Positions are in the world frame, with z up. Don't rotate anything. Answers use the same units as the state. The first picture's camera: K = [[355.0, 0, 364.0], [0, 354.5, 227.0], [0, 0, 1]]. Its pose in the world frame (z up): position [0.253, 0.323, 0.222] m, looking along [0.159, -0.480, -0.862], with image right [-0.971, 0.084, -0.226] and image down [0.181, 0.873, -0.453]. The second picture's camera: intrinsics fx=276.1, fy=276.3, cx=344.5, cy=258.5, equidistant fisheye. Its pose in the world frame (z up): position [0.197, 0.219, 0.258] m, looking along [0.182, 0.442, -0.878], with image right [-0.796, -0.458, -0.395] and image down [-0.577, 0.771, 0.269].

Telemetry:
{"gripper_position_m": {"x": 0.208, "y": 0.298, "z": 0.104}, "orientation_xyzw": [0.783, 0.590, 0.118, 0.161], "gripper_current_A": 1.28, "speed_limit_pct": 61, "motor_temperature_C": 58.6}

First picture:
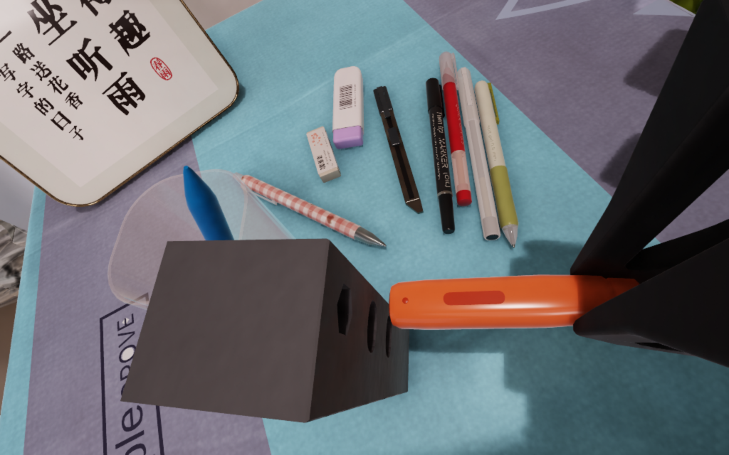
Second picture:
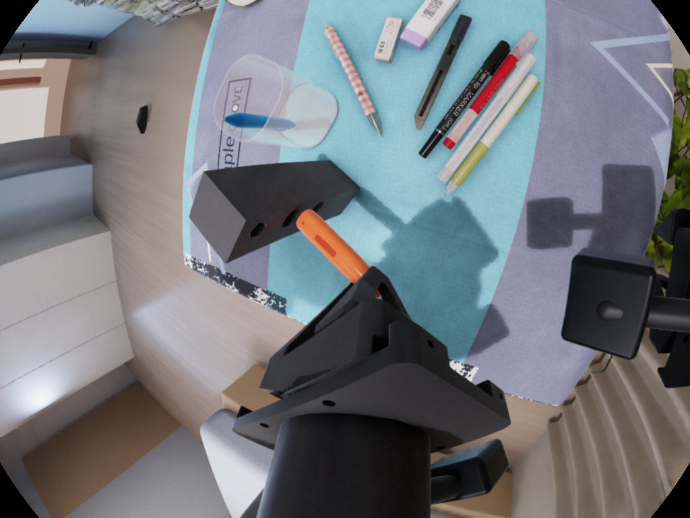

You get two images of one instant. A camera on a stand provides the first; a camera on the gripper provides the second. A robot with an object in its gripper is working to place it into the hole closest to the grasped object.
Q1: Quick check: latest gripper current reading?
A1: 1.28 A
